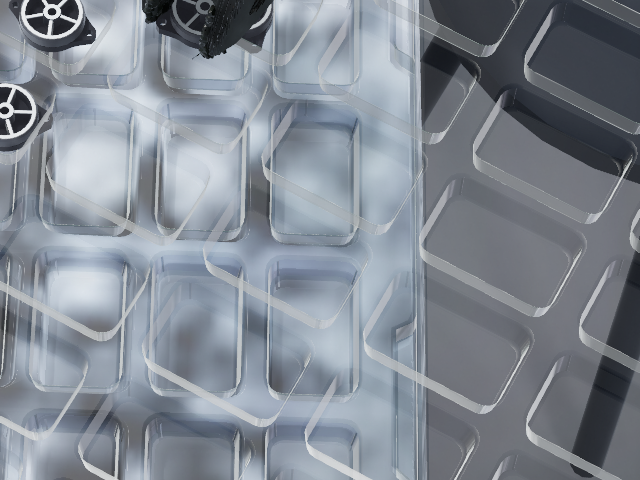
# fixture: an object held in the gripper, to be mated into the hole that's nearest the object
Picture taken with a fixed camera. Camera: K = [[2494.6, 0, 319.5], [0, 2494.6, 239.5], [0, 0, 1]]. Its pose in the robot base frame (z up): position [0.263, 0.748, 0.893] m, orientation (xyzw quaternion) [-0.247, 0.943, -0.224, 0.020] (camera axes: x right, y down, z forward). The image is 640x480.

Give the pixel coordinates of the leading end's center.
(204, 18)

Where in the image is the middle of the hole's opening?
(187, 79)

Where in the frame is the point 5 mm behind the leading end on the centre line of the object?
(204, 9)

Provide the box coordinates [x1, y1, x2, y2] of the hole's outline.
[99, 11, 275, 149]

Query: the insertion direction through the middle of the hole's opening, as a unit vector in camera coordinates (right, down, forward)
[-0.07, 0.43, 0.90]

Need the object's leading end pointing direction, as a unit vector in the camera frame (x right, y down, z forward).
[-0.06, 0.41, 0.91]

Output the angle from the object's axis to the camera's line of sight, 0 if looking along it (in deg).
29

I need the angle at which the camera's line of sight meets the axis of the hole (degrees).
29

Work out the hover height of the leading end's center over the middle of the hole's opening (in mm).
35.7

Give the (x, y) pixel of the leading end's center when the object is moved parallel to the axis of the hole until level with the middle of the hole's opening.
(200, 83)

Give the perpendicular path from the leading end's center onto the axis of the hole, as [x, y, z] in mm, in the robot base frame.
[3.7, 0.8, 0.0]

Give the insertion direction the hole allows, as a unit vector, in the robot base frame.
[0.00, 0.00, -1.00]

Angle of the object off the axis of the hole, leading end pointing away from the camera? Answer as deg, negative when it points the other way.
1

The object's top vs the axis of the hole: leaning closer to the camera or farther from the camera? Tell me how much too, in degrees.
1° closer

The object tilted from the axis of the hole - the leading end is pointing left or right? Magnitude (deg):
1° right

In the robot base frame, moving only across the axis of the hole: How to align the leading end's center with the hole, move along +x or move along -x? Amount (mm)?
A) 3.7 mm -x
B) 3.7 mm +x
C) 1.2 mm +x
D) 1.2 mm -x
B

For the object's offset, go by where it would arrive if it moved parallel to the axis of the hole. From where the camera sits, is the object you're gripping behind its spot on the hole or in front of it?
In front

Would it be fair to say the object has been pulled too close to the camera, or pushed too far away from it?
pulled
